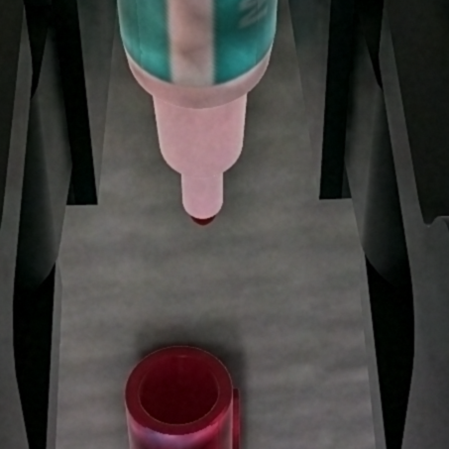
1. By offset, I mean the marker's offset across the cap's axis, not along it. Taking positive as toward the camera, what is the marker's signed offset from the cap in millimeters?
-2.5 mm
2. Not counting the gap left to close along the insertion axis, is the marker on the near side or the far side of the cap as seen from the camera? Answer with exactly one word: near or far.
far
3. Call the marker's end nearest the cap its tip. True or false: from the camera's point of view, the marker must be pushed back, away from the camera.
False
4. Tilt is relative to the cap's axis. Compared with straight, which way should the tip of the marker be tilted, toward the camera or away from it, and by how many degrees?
Toward the camera, 17°
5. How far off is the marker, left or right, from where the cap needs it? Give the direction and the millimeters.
4.3 mm right
